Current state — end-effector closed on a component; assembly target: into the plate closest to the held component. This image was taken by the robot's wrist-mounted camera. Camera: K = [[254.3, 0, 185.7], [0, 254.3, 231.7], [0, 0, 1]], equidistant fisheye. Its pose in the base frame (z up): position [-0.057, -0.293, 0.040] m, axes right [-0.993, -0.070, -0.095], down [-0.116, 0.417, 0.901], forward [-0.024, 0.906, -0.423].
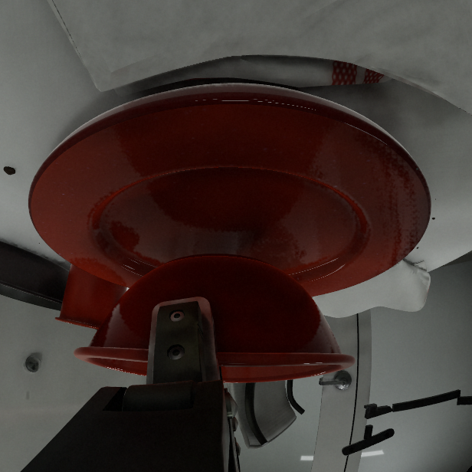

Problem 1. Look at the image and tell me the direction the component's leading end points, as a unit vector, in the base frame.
[-0.01, 0.19, -0.98]

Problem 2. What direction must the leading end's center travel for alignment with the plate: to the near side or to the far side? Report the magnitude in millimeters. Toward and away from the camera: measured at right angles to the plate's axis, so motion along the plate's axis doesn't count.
12.0 mm to the near side

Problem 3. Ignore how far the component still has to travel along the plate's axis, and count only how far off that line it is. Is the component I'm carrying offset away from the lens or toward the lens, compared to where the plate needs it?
It's offset away from the lens.

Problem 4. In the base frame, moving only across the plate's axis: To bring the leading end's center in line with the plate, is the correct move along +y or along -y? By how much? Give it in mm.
13.9 mm -y

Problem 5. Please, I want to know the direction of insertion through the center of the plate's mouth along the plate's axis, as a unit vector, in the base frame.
[0.00, 0.00, -1.00]

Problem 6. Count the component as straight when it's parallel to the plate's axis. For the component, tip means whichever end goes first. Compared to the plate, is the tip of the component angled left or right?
Left.

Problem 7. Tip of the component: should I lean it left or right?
Right.

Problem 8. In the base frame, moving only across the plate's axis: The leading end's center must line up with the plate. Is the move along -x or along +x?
-x

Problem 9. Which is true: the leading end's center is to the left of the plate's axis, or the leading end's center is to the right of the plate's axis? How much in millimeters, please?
10.8 mm left

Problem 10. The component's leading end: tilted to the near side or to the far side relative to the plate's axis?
Far side

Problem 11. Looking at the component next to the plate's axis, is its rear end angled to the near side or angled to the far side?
Near side

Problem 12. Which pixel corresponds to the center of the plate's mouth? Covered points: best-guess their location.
(235, 264)

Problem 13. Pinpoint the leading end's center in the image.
(218, 289)

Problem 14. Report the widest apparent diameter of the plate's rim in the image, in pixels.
373

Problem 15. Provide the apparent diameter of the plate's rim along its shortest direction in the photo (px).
177

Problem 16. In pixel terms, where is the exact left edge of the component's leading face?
(151, 286)

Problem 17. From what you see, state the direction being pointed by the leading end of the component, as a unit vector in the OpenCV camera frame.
[0.09, -0.80, 0.59]

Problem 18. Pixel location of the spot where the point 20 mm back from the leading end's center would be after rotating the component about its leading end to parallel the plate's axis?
(216, 317)

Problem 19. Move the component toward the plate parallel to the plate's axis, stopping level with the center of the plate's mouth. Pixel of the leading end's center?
(219, 269)

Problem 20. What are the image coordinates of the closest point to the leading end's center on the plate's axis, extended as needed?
(234, 285)
